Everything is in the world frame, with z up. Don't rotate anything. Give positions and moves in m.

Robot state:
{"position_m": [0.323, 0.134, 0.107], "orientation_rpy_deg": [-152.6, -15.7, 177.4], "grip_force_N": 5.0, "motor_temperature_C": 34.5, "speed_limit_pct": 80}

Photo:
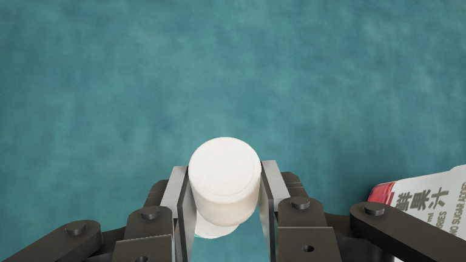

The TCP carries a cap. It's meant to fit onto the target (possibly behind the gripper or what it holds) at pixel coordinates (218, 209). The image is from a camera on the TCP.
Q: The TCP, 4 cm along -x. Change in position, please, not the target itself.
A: [-0.040, 0.000, 0.000]
